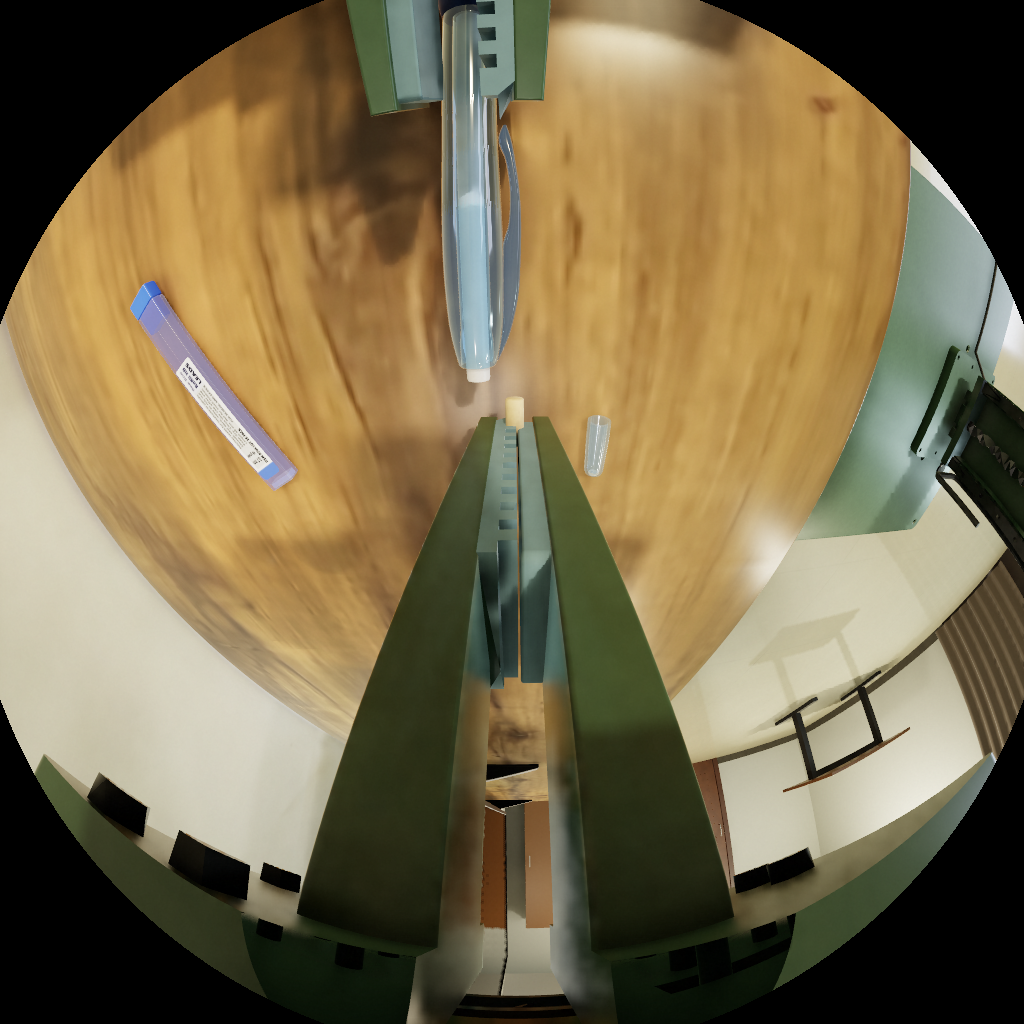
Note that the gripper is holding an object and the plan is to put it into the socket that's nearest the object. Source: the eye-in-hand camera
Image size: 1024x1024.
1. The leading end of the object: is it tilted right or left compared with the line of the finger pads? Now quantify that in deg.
0°

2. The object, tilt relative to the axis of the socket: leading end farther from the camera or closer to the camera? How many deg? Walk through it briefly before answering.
Leading end at (514, 397)
10 mm back along its center line: (515, 446)
If it were straight, that would be at (515, 444)
The difference has a component of 3.1 px closer to the camera
At about 2.25 px/mm, that's 3.1 / 2.25 = 1.4 mm
Its rear end leans asin(1.4 / 10) = 8° that way, so its leading end points farther from the camera
Answer: 8° farther

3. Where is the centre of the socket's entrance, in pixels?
(478, 379)

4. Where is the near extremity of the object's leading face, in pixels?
(514, 399)

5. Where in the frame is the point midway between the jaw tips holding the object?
(515, 470)

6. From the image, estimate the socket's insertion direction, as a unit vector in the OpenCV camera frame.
[-0.02, -0.80, -0.60]

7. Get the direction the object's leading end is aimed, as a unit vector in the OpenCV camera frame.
[-0.02, -0.87, -0.48]

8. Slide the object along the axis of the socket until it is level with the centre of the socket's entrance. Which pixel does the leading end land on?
(514, 377)
